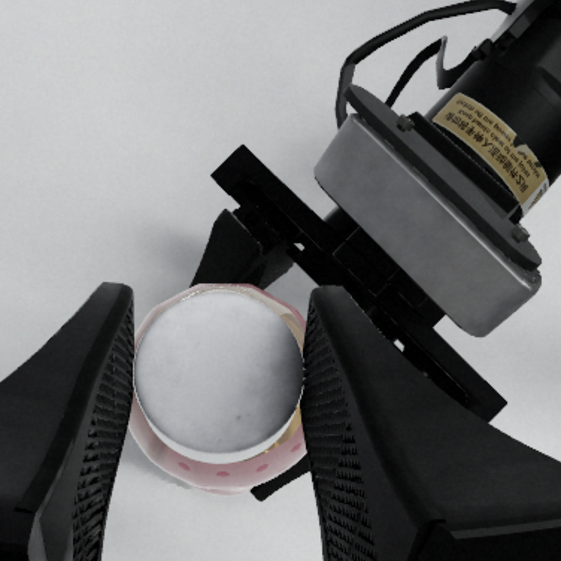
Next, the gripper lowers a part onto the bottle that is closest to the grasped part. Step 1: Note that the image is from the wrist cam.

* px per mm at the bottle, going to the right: 4.5
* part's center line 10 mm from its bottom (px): [218, 372]

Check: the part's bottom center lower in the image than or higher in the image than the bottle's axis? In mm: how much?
lower, 14.8 mm

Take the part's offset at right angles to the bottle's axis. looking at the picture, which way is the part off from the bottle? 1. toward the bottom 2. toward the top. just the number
1
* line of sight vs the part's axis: 15°
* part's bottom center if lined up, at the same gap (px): [218, 312]
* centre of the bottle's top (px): [220, 337]

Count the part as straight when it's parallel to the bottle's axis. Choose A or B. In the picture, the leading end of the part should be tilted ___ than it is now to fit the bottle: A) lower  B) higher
B

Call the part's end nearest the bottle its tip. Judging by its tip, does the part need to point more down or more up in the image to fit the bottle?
up
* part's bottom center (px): [219, 386]
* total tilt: 5°
